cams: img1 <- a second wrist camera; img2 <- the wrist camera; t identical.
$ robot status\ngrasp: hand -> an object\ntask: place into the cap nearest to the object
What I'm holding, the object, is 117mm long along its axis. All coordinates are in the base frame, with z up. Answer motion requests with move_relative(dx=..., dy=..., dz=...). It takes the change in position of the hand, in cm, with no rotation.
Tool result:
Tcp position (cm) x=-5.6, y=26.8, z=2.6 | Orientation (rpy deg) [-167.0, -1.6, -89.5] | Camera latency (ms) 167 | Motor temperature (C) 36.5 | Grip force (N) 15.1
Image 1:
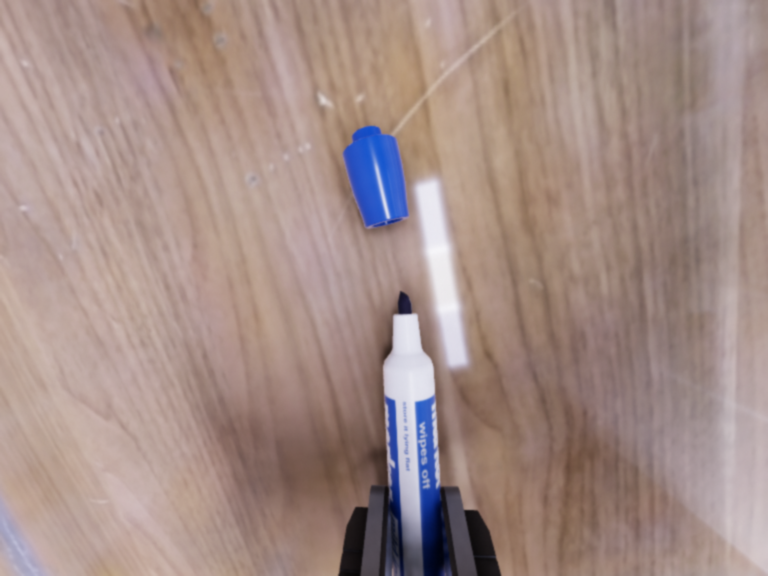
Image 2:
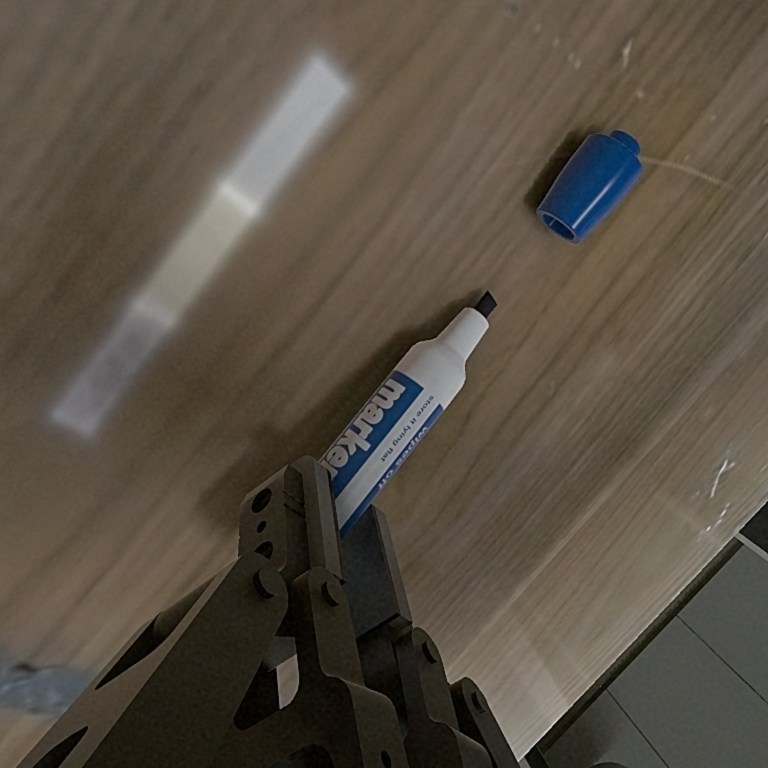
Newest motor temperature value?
36.5 C
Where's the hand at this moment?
x=-5.6, y=26.8, z=2.6
